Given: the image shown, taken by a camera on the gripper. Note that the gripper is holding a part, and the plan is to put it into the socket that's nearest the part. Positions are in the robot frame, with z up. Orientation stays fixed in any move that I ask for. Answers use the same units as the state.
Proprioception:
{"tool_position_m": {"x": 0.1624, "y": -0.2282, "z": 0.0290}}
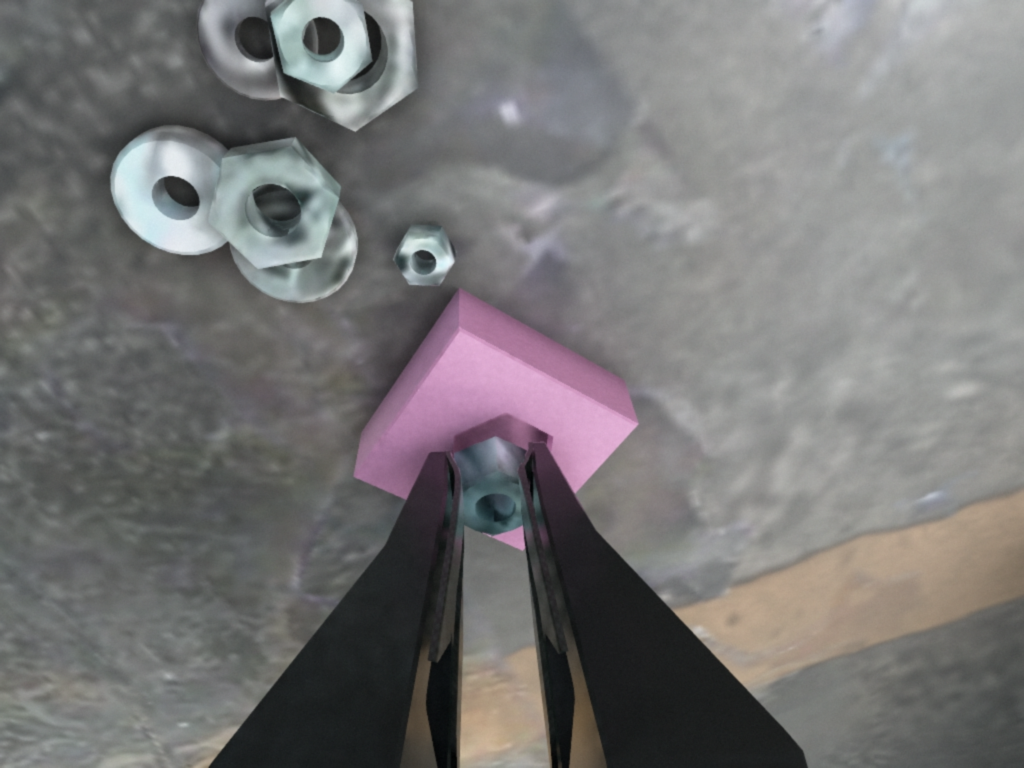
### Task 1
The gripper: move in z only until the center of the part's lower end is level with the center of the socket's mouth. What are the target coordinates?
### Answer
{"x": 0.1624, "y": -0.2282, "z": 0.0264}
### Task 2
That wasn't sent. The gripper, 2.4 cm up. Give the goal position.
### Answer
{"x": 0.1624, "y": -0.2282, "z": 0.0530}
